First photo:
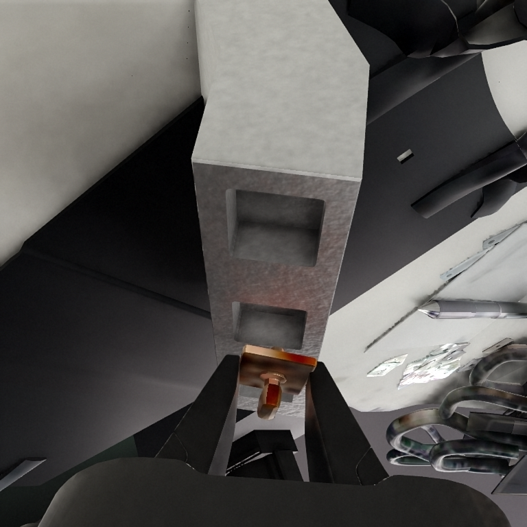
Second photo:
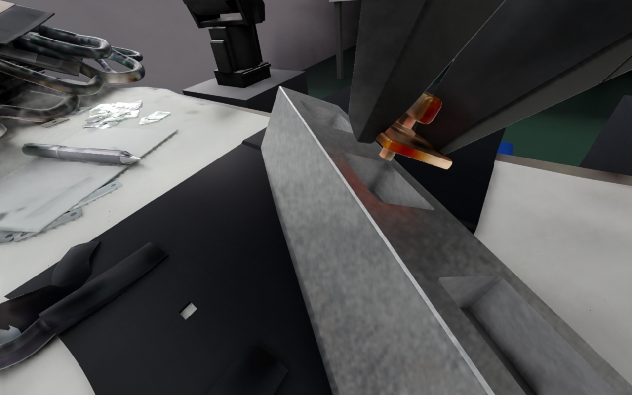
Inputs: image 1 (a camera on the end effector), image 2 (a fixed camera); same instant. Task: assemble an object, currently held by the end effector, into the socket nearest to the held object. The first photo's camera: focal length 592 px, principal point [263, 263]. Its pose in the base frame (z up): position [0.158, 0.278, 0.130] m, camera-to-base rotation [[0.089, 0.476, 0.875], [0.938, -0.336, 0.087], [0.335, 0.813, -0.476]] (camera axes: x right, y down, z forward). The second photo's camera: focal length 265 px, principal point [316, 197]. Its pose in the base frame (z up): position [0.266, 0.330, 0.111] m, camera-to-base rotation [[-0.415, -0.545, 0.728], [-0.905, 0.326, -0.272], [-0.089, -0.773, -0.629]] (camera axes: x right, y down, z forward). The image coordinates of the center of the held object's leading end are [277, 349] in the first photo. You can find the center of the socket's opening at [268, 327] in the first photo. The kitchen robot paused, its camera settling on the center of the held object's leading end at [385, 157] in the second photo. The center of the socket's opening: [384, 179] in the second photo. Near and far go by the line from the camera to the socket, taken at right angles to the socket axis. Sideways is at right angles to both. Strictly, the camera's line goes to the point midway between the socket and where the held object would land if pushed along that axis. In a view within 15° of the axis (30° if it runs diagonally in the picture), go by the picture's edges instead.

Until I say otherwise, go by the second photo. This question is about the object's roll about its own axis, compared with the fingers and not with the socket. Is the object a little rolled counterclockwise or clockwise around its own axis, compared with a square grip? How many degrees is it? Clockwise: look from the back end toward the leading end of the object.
clockwise, 5.7°
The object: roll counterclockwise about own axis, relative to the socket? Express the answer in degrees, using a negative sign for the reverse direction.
-6.7
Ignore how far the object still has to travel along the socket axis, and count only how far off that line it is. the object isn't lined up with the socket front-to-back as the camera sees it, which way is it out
forward, toward the camera
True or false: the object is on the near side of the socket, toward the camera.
True
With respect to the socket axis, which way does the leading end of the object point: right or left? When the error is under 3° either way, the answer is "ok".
ok
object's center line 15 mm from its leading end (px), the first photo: [269, 399]
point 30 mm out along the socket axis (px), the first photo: [253, 427]
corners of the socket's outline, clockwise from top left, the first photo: [231, 300], [308, 310], [301, 350], [234, 341]
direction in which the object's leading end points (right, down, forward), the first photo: [0.15, -0.84, 0.53]
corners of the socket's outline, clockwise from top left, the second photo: [338, 151], [388, 163], [436, 210], [377, 202]
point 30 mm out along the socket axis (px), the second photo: [446, 76]
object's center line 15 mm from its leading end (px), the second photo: [415, 106]
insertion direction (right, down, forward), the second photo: [-0.37, 0.79, 0.49]
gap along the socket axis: 6.3 mm
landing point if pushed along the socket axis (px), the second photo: [374, 176]
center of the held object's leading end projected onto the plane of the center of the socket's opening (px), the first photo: [280, 329]
